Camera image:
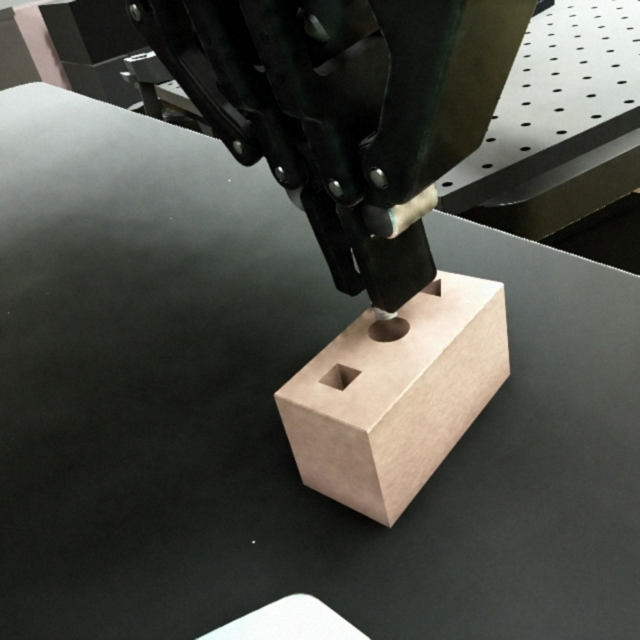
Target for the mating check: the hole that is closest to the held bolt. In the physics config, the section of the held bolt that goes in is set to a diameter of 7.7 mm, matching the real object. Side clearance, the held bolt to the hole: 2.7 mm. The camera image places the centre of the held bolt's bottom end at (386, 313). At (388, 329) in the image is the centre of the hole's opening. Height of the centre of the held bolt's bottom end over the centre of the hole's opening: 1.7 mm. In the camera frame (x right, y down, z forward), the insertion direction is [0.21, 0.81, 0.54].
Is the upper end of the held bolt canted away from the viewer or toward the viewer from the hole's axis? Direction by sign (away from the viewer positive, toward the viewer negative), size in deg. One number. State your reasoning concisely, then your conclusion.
Bottom at (386, 313)
10 mm back along its center line: (380, 285)
If it were straight, that would be at (380, 286)
The difference has a component of 0.9 px away from the viewer
At about 1.69 px/mm, that's 0.9 / 1.69 = 0.5 mm
Its upper end leans asin(0.5 / 10) = 3° that way, so its bottom points toward the viewer
=> 3
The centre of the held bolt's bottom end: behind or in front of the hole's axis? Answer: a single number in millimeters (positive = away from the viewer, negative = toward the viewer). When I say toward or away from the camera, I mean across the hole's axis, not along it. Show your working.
Bottom at (386, 313), hole at (388, 329)
Gap along the axis ≈ 1.7 mm
Pushed straight in, it lands at (386, 317)
Its miss has a component of 11.6 px away from the viewer
Scale that way ≈ 1.82 px/mm
Offset = 11.6 / 1.82 = 6.4 mm
=> 6.4
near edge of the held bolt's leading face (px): (387, 319)
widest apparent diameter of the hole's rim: 43 px
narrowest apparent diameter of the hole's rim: 25 px
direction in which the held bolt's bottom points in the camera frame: [0.22, 0.84, 0.49]
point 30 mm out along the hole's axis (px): (371, 242)
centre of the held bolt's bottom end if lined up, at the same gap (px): (387, 325)
